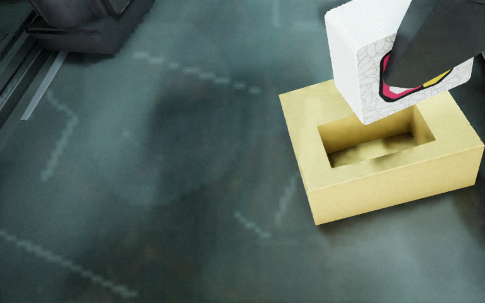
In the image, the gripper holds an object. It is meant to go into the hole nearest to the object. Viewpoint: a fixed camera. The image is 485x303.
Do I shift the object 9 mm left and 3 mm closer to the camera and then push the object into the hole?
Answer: Not yet. Turn the object 9° clockwise, as seen from its upper end. Then make that move, and guide it straight in.
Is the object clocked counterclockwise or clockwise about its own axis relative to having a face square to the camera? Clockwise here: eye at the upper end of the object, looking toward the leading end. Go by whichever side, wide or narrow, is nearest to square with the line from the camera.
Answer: Counterclockwise
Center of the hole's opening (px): [373, 132]
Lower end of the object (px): [399, 84]
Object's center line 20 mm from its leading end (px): [399, 35]
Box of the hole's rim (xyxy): [316, 98, 436, 169]
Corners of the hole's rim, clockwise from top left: [316, 125], [412, 98], [436, 141], [331, 169]
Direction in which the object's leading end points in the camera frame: [0.27, 0.60, 0.75]
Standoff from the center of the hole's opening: 21 mm
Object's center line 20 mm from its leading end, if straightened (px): [400, 35]
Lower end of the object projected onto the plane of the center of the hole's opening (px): [398, 127]
